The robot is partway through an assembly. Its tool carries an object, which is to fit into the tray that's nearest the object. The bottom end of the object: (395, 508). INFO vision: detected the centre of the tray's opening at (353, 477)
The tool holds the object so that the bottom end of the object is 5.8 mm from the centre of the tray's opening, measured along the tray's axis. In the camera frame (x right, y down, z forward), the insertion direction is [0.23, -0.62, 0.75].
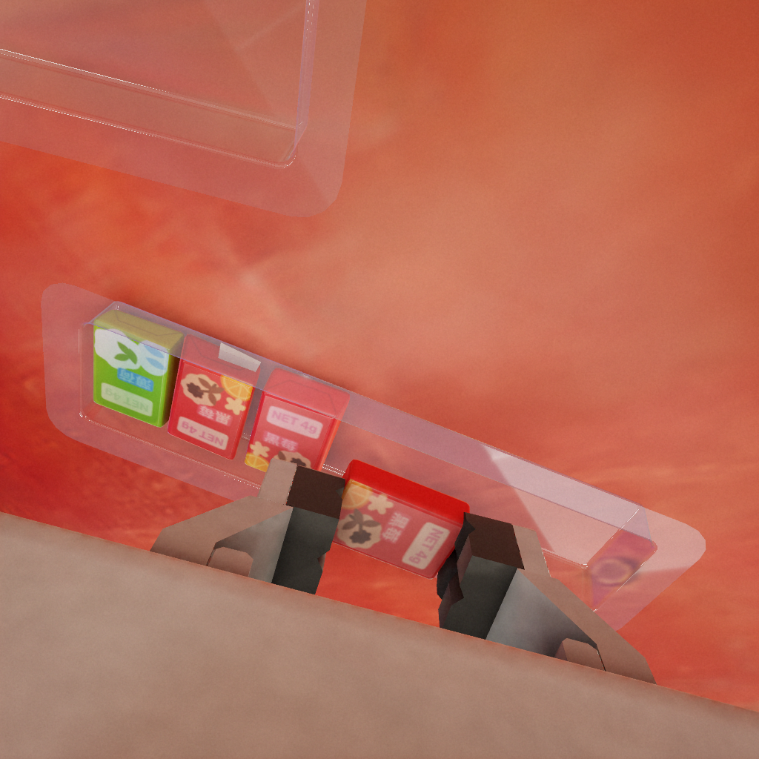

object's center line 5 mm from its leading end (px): (393, 525)
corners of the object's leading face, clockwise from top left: (352, 454), (471, 502), (434, 556), (321, 513)
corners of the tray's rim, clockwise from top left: (80, 320), (659, 544), (589, 613), (79, 418)
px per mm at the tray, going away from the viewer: 3.1
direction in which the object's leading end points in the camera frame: [0.08, -0.51, 0.86]
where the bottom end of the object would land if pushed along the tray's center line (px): (401, 486)

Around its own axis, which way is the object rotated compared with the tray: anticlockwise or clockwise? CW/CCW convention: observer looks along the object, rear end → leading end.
clockwise

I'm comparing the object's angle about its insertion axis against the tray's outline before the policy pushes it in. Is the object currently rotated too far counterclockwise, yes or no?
No.

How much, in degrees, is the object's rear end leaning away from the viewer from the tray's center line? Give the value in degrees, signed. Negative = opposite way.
-10.5

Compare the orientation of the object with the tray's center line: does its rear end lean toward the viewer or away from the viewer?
toward

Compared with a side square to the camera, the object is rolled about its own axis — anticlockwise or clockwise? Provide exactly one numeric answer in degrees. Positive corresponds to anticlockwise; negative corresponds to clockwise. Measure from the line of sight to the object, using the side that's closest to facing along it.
-20.2

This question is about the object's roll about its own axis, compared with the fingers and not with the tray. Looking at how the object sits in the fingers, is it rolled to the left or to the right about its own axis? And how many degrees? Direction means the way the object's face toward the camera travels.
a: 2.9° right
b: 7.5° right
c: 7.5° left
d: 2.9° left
b

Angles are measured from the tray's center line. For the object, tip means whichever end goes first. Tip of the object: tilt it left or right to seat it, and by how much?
Right by 6.2°
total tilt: 12.2°
